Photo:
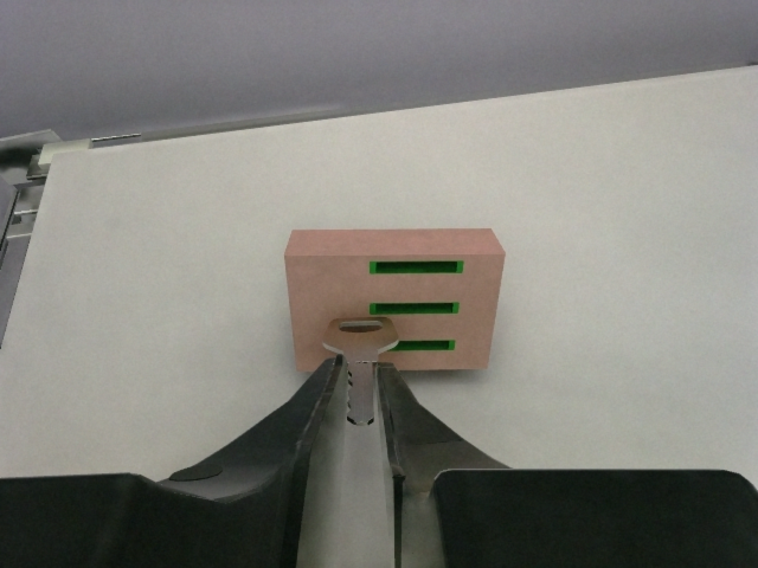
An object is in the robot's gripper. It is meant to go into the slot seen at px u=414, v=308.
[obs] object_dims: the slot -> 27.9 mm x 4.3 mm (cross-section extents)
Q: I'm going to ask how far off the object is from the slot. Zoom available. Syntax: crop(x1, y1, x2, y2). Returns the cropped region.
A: crop(280, 240, 570, 530)
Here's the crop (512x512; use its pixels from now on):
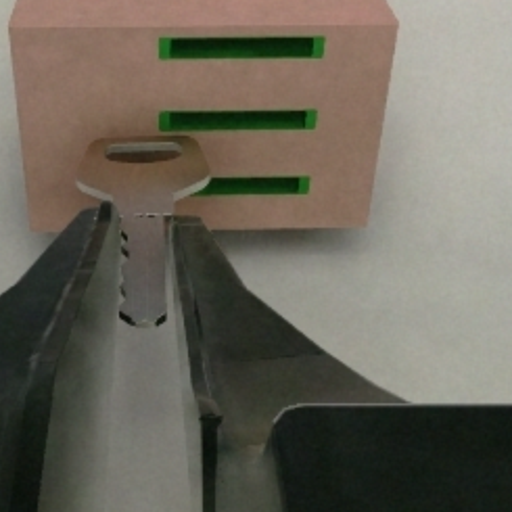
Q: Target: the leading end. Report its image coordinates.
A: (143, 139)
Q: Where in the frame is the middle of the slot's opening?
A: (238, 120)
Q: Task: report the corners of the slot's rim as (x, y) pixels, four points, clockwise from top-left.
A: (169, 112), (306, 110), (305, 128), (169, 130)
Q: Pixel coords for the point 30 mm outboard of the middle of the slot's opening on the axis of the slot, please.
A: (254, 215)
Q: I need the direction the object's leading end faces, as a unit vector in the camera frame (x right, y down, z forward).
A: [-0.03, -0.48, 0.88]
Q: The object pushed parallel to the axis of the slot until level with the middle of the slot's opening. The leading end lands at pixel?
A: (143, 131)
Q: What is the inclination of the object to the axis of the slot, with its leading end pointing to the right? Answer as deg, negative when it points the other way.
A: 0
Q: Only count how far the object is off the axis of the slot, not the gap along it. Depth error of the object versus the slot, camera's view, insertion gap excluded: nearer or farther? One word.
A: farther
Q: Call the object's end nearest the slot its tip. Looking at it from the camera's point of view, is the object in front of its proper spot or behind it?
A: behind
